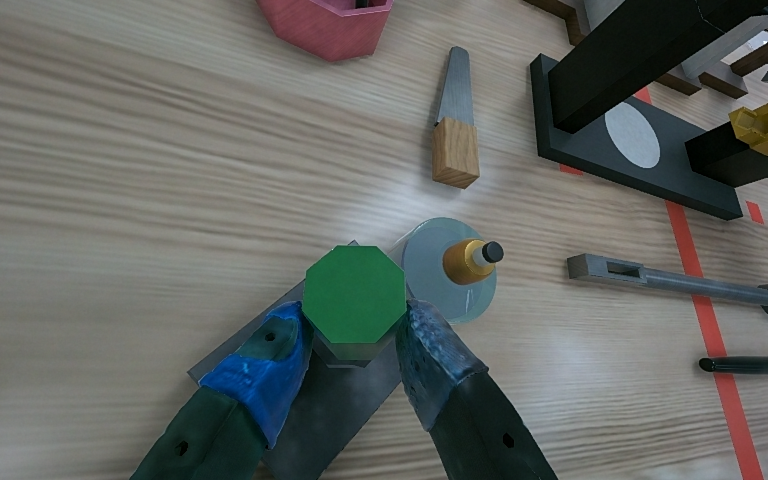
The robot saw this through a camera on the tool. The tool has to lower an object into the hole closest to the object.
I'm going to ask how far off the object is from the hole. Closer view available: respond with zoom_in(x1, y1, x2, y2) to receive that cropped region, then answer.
zoom_in(250, 240, 450, 440)
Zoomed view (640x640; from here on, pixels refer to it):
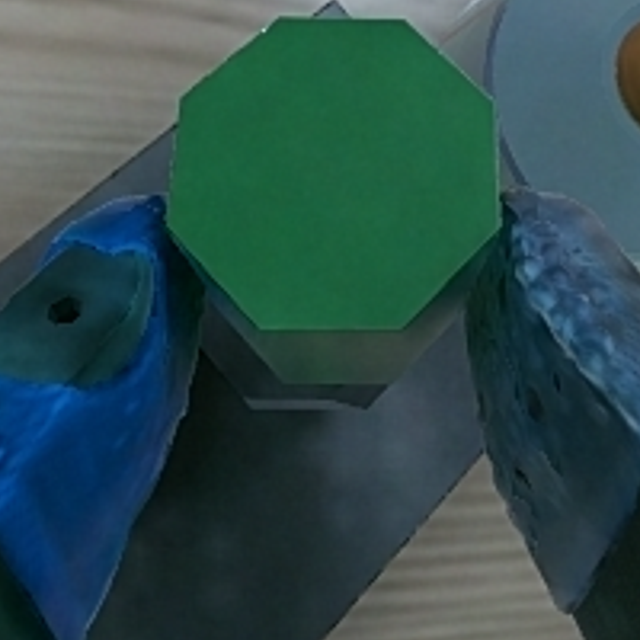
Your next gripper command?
Swing the object's back end 17° right and 10° down in the image, pivoting on its leading end. Then slide it straight in.
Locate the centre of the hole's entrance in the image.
[319, 262]
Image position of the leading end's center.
[343, 254]
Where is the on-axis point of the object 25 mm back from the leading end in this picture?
[337, 174]
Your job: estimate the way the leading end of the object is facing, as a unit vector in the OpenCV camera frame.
[-0.06, 0.47, 0.88]
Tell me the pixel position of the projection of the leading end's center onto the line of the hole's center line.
[343, 257]
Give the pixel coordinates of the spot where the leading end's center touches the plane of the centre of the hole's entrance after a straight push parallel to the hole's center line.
[319, 260]
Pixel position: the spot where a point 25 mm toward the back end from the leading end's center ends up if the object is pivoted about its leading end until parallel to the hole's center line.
[433, 234]
